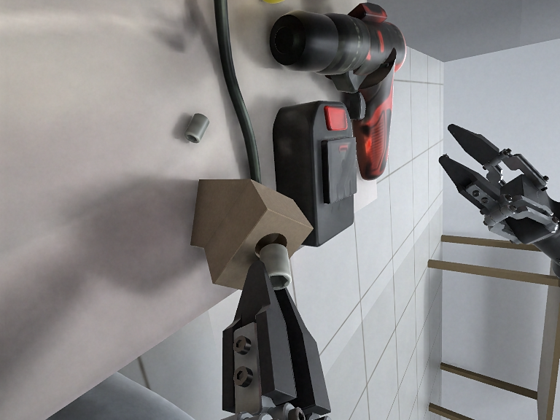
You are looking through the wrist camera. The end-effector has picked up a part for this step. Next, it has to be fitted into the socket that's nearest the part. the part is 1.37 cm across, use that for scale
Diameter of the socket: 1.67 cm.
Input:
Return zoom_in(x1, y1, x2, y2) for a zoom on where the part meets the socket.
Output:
zoom_in(210, 200, 310, 300)
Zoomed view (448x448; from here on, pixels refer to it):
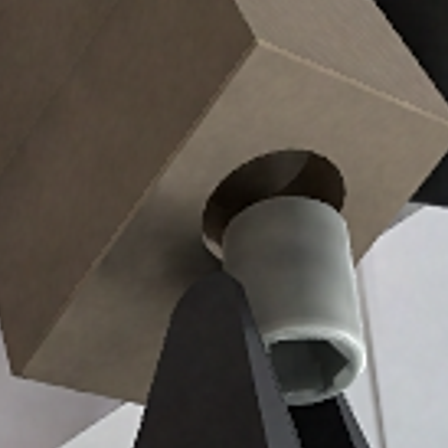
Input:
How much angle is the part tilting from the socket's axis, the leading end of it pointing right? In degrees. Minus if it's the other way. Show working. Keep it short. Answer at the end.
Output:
Leading end at (285, 233)
10 mm back along its center line: (292, 307)
If it were straight, that would be at (316, 296)
The difference has a component of 26.4 px left
At about 9.61 px/mm, that's 26.4 / 9.61 = 2.7 mm
Its back end leans asin(2.7 / 10) = 16° that way, so its leading end points right
Answer: 16
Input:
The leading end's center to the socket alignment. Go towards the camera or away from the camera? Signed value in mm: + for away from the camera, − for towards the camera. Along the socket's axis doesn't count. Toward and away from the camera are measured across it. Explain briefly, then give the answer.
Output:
Leading end at (285, 233), socket at (274, 209)
Gap along the axis ≈ 2.3 mm
Pushed straight in, it lands at (278, 220)
Its miss has a component of 10.9 px away from the camera
Scale that way ≈ 6.36 px/mm
Offset = 10.9 / 6.36 = 1.7 mm
Answer: -1.7
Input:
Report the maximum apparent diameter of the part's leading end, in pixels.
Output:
125 px
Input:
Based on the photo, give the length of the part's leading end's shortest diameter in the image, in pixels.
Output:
81 px
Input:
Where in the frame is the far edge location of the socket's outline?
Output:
(297, 256)
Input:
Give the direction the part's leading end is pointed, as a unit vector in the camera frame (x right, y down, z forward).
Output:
[-0.09, -0.67, 0.73]
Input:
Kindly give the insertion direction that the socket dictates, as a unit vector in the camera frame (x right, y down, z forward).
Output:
[-0.34, -0.55, 0.76]
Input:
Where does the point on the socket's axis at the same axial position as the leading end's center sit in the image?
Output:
(281, 223)
